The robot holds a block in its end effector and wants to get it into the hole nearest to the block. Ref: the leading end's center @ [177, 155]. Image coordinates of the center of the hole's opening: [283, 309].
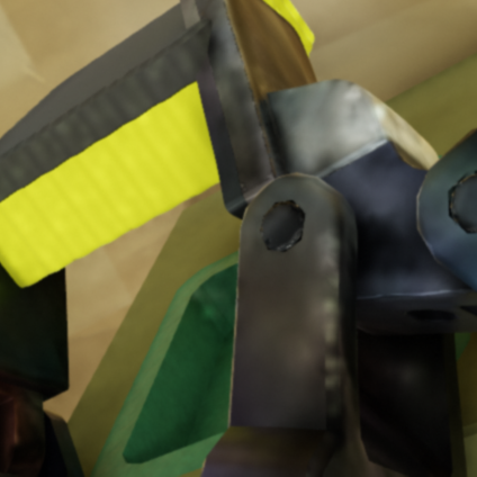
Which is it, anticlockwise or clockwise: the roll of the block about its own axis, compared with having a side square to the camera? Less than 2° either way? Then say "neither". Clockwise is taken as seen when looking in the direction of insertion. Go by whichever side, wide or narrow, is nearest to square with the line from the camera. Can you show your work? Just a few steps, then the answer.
Across its leading end, its midline runs from [67, 218] to [304, 82]
Square to the camera, that would run from [53, 247] to [298, 65]
So it's rolled about 27° clockwise
So: Clockwise

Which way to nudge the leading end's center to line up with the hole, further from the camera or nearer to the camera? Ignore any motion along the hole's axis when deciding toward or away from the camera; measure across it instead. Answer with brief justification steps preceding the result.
Leading end at [177, 155], hole at [283, 309]
Gap along the axis ≈ 31.1 mm
Pushed straight in, it lands at [281, 301]
Its miss has a component of 6.8 px further from the camera
Scale that way ≈ 2.53 px/mm
Offset = 6.8 / 2.53 = 2.7 mm
So: Nearer

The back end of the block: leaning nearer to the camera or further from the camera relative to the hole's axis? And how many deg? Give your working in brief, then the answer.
Leading end at [177, 155]
10 mm back along its center line: [142, 108]
If it were straight, that would be at [142, 107]
The difference has a component of 0.2 px nearer to the camera
At about 0.79 px/mm, that's 0.2 / 0.79 = 0.3 mm
Its back end leans asin(0.3 / 10) = 2° that way, so its leading end points further from the camera
So: Nearer, 2°

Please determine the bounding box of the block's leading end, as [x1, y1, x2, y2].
[5, 33, 320, 301]

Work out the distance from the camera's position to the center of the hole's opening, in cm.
14.5 cm

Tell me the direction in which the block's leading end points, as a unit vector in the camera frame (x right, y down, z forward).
[0.58, 0.81, 0.09]
